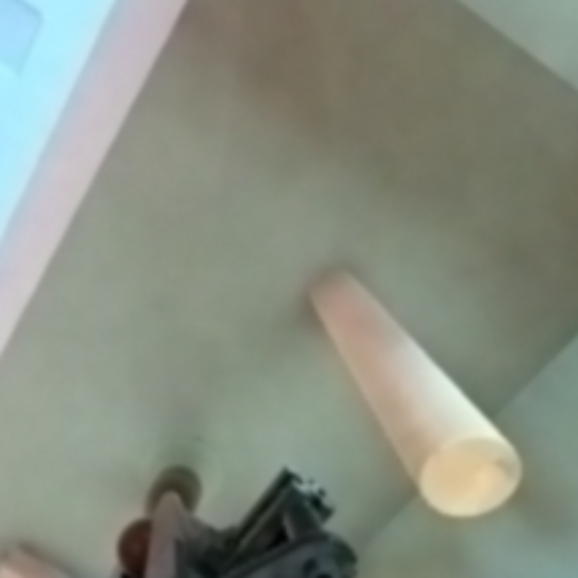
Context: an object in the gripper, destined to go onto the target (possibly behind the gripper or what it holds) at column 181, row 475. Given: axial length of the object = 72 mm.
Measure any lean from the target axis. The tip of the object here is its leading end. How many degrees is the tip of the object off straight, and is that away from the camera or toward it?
15°, away from the camera
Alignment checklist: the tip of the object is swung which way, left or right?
right
